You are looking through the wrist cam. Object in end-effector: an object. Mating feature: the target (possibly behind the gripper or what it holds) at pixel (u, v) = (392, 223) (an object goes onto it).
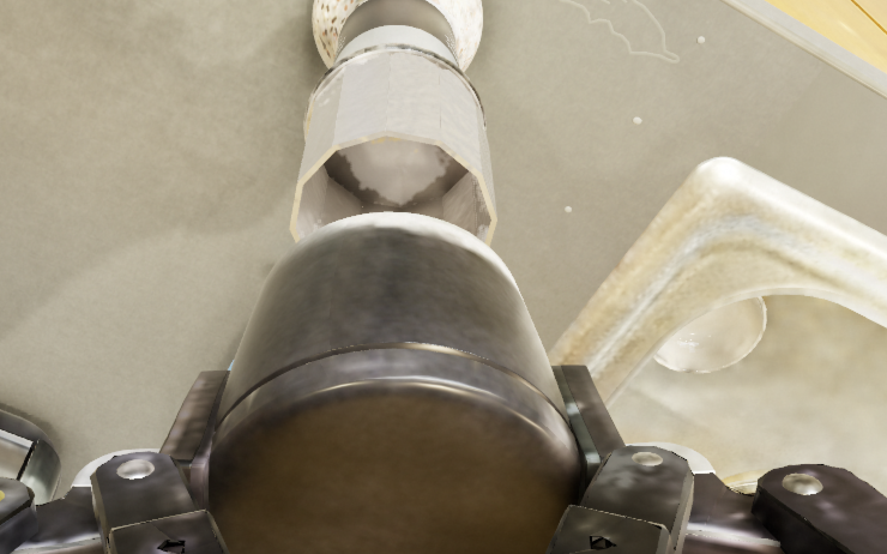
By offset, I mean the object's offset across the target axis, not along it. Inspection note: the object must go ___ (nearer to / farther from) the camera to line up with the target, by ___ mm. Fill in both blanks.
Farther from, 11.0 mm
